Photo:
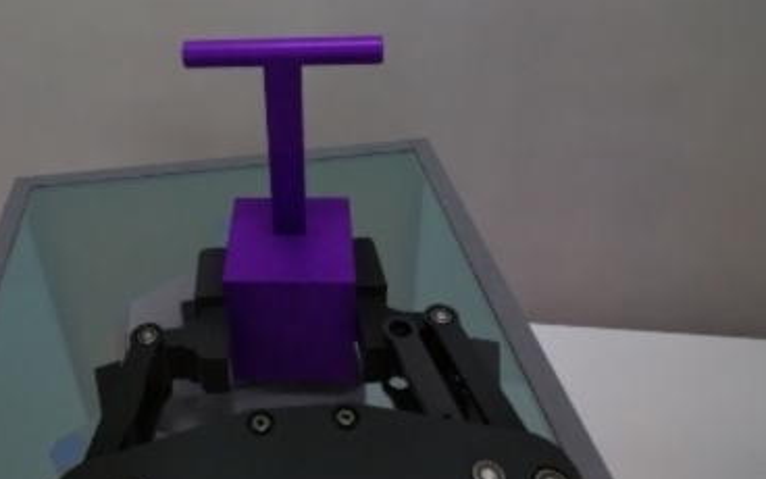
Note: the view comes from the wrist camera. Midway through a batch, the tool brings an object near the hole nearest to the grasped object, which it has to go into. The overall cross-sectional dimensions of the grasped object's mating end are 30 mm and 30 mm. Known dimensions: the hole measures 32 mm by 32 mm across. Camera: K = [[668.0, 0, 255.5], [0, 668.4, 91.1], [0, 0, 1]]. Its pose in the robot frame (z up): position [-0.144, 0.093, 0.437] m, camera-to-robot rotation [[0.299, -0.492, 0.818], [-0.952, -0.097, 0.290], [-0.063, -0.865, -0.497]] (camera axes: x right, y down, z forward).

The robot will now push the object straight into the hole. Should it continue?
No. Twist the object 10° anticlockwise, as seen from its top. Shift the object 15.4 mm to the left and 3.8 mm further from the camera. Then slide it straight in.
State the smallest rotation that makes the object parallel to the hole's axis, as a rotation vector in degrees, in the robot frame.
[0, -1, 0]
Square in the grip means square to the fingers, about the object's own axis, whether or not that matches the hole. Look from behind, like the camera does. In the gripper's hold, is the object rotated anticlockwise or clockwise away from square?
It's rotated clockwise by 6 degrees.
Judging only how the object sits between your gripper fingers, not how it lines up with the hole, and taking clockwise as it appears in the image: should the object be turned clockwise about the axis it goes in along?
No
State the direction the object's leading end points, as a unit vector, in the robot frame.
[-0.01, 0.00, -1.00]
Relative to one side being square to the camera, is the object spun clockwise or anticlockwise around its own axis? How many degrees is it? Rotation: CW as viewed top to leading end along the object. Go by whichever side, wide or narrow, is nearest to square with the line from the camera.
3° clockwise
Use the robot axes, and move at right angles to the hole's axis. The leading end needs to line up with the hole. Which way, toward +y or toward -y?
+y
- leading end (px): (294, 333)
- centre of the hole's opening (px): (238, 338)
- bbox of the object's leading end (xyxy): [233, 290, 354, 382]
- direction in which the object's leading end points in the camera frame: [0.06, 0.87, 0.49]
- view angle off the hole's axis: 40°
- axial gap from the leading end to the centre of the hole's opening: 4.6 mm
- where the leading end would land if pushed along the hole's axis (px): (294, 344)
